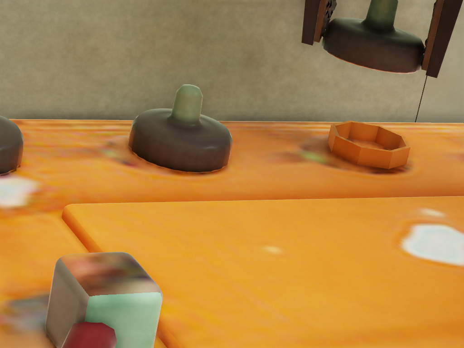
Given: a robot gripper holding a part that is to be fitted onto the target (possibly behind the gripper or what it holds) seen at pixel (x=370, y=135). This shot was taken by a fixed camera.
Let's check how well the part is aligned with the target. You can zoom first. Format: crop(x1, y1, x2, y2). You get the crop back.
crop(220, 0, 460, 240)
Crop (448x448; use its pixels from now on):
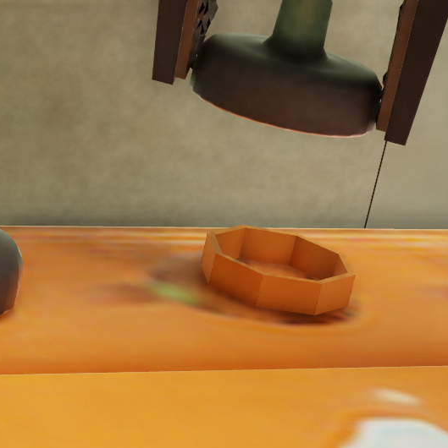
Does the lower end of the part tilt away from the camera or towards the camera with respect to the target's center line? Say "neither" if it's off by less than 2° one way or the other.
towards
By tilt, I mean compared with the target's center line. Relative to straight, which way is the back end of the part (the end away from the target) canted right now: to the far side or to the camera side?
Far side
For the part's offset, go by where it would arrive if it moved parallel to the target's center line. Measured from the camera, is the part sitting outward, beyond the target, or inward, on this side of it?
Inward
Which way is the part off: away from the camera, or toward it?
toward
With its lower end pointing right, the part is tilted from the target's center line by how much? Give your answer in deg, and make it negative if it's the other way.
-1
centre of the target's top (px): (281, 253)
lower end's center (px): (280, 109)
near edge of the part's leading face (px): (275, 128)
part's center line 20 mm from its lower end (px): (306, 7)
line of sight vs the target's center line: 72°
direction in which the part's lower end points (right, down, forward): [-0.21, 0.93, 0.30]
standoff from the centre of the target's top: 32.4 mm
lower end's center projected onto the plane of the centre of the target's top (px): (243, 267)
